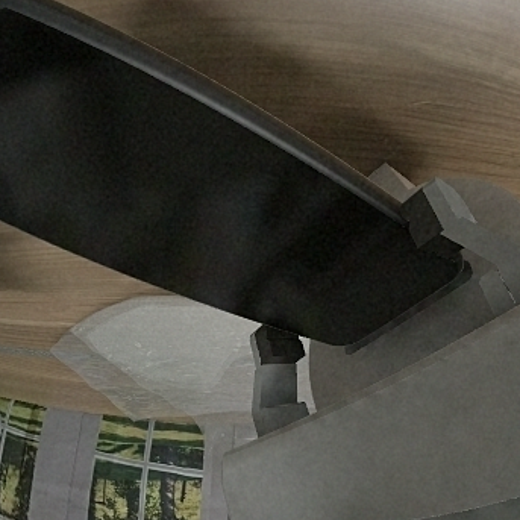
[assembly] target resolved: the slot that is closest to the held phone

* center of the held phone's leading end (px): (402, 307)
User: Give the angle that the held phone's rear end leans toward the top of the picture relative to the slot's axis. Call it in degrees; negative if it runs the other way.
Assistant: -1
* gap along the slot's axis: 2.8 mm
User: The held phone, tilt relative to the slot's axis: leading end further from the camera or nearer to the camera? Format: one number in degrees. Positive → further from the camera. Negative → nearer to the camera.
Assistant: 1
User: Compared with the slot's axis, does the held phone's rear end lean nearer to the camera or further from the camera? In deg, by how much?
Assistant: nearer, 1°
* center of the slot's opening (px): (400, 312)
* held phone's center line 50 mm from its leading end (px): (308, 264)
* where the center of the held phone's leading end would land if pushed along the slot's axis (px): (406, 309)
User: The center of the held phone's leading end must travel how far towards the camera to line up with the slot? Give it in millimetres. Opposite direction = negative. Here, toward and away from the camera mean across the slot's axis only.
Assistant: -2.3
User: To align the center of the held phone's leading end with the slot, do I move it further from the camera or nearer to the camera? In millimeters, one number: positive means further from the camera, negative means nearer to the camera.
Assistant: 2.3
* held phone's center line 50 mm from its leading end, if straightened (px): (308, 262)
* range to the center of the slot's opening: 15.7 cm
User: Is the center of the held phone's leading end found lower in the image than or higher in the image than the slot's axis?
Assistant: higher
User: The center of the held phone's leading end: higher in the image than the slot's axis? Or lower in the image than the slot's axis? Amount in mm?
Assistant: higher, 2.6 mm
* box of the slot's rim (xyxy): [345, 263, 470, 353]
